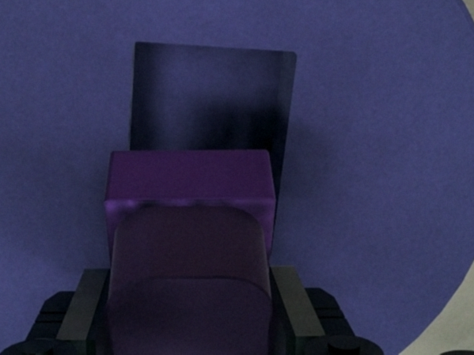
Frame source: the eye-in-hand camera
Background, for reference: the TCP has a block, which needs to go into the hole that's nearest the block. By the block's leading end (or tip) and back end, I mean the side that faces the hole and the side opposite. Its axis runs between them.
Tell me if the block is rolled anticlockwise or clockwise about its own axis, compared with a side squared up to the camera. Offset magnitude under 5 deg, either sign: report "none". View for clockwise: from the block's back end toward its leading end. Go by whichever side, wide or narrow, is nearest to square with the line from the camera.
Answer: none

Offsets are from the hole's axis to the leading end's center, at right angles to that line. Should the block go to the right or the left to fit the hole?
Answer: It should go to the right.

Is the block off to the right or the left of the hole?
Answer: It's off to the left.

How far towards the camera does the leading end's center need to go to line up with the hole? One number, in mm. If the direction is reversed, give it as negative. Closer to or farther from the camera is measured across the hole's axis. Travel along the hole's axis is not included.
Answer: 11.4

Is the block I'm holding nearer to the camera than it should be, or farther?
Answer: It's farther than it should be.

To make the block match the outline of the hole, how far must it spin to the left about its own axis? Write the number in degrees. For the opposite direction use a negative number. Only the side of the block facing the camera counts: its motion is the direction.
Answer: -5

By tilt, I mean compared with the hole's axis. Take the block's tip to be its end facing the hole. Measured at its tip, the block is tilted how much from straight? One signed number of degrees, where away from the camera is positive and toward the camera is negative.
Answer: -18°

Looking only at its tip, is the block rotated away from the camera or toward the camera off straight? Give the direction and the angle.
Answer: Toward the camera, 18°

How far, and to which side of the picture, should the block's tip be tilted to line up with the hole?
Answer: 3° to the left

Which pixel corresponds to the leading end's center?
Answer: (189, 256)

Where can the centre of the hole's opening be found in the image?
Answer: (203, 186)

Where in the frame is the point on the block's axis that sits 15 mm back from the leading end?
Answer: (189, 310)

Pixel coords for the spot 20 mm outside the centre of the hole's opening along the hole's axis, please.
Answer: (208, 225)

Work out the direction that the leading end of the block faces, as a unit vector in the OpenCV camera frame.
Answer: [-0.01, -0.61, 0.79]

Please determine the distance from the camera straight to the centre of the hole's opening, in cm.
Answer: 17.2 cm

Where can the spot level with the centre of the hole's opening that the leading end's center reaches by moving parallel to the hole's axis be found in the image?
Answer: (187, 231)

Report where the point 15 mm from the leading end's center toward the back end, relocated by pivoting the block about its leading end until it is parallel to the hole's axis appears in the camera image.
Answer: (191, 292)
